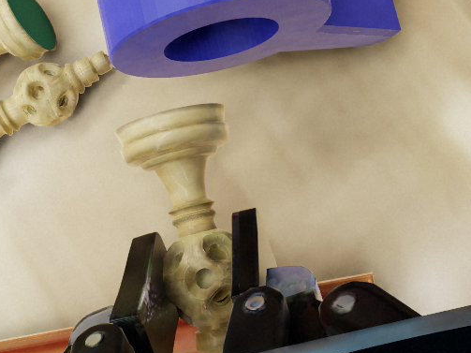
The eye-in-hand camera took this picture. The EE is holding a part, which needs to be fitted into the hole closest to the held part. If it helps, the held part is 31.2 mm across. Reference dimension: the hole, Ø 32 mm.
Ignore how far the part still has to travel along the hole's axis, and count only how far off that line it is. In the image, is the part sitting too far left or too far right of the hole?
Left
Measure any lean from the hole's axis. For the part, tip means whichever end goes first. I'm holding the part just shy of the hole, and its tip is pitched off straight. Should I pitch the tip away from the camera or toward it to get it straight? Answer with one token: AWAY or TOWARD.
AWAY
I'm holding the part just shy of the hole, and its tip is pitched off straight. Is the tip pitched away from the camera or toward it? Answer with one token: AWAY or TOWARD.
TOWARD
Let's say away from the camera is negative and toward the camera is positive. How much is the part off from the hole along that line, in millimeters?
-5.8 mm
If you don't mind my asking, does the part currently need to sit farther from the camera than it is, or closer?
closer
